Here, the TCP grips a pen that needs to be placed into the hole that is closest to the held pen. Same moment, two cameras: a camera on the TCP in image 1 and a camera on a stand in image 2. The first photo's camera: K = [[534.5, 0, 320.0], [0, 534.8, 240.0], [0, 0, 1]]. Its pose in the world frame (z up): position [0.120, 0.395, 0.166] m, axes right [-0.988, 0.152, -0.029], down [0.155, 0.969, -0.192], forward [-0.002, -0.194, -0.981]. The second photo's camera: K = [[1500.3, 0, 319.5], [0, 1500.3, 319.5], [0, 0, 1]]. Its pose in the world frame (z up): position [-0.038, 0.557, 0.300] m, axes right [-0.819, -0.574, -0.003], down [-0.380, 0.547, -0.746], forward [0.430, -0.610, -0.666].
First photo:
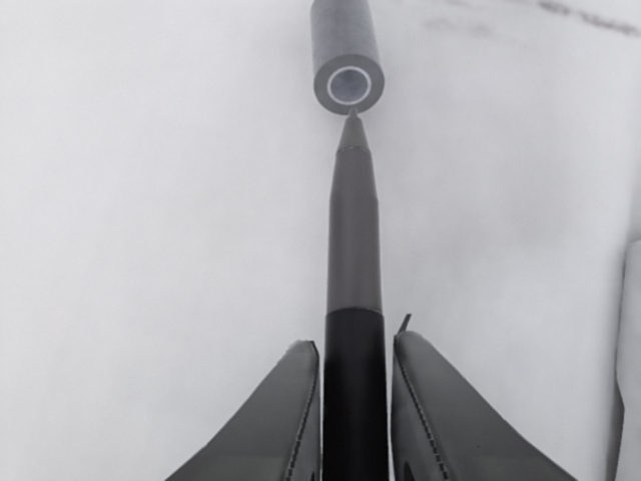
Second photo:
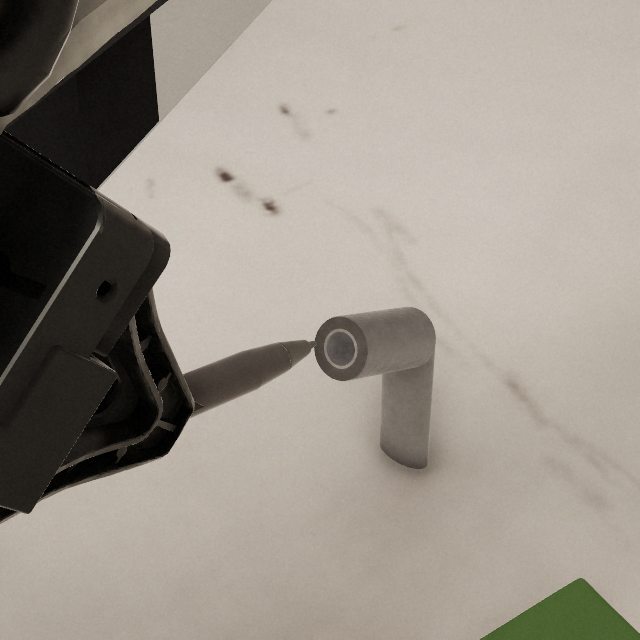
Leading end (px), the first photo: (353, 107)
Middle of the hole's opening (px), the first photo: (349, 86)
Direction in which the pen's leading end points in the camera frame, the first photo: [0.02, -0.90, 0.43]
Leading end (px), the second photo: (316, 342)
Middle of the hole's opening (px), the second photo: (340, 348)
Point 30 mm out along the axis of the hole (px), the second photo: (265, 361)
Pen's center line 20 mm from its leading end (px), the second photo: (254, 368)
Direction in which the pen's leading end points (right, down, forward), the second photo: [0.68, -0.27, 0.68]
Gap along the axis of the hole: 11.8 mm
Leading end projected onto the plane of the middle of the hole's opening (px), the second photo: (344, 338)
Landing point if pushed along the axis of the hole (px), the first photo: (349, 74)
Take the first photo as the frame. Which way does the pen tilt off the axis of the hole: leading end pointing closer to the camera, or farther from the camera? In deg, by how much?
14° closer
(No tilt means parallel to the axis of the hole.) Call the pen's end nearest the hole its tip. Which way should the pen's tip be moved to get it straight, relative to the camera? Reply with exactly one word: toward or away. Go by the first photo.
away
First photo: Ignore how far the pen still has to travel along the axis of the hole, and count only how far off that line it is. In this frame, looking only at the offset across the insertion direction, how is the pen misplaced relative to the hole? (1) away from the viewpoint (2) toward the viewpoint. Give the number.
2
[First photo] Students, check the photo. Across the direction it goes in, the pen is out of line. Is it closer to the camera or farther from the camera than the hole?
Closer
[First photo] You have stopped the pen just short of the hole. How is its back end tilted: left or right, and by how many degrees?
Left, 5°
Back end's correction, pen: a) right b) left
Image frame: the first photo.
a
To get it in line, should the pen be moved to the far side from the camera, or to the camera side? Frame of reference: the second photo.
To the far side from the camera, 1.6 mm.
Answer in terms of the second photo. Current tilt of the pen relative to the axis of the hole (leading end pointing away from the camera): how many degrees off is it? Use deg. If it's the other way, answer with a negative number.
-12
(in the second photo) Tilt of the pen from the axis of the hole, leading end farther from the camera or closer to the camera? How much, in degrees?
12° closer
